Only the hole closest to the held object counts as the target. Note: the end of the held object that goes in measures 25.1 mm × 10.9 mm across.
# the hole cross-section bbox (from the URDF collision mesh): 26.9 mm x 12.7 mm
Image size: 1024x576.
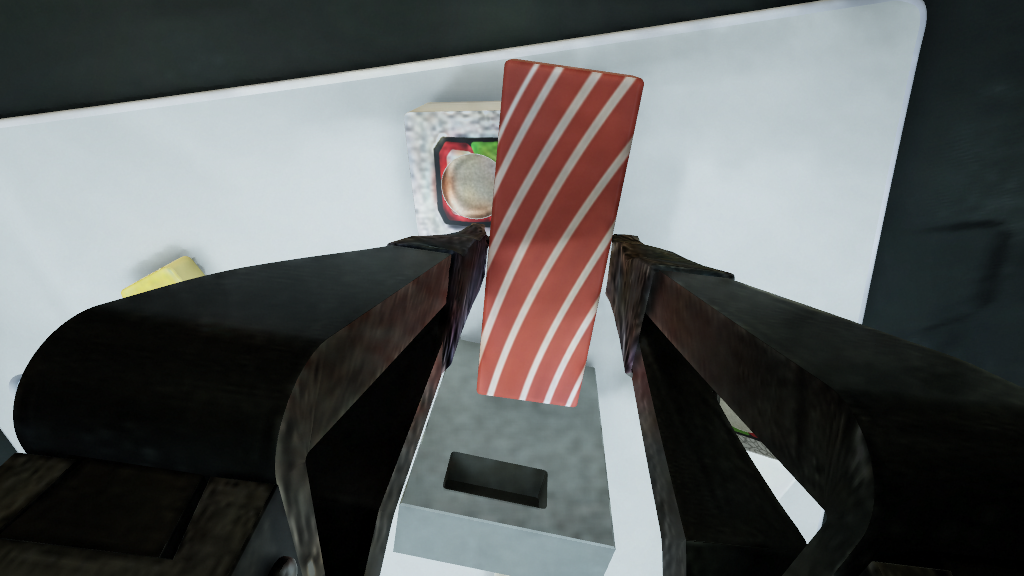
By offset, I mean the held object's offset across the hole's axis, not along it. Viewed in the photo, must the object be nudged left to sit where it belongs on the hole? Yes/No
Yes
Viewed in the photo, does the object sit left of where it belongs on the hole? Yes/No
No
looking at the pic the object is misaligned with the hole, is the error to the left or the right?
to the right
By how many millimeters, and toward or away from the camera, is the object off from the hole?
8.3 mm away from the camera.
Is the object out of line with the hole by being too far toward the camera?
No
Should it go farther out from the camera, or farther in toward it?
Farther in toward the camera, 8.3 mm.
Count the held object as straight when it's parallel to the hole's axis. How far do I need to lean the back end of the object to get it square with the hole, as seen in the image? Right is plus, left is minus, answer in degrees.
5°
